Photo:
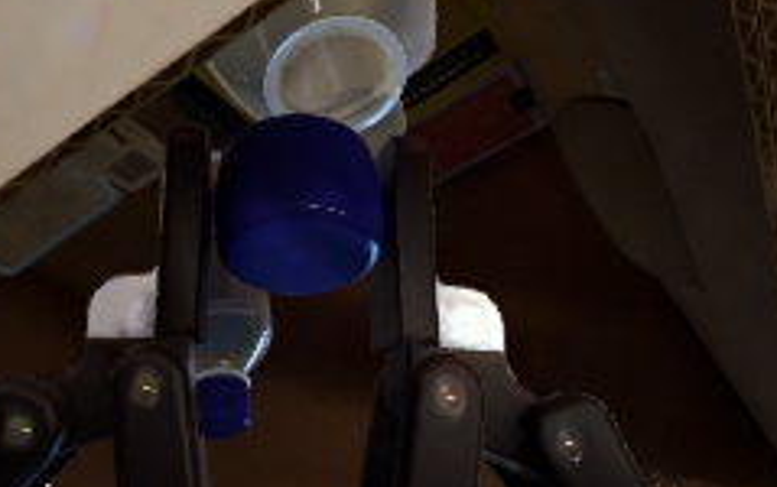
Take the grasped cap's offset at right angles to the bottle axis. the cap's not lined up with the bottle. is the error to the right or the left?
to the left
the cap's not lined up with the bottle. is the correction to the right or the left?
to the right
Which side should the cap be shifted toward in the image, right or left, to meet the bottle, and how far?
Right, 12.7 mm
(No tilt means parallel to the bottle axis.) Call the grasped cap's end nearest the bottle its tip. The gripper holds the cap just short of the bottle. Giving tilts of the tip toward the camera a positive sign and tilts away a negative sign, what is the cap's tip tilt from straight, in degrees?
+5°
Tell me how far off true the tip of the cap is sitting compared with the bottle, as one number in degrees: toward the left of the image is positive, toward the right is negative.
-8°
